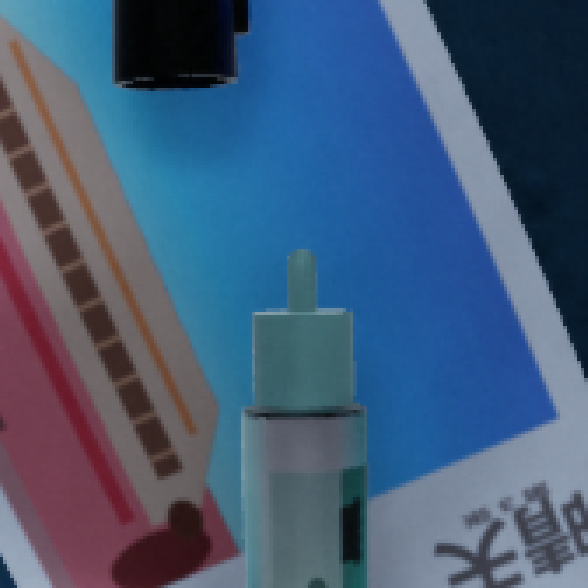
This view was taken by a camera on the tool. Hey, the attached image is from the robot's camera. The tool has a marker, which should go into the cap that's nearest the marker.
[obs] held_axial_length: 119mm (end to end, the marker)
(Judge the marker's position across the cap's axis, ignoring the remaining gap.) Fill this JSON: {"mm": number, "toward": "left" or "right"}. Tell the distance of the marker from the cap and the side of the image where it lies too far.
{"mm": 15.1, "toward": "right"}
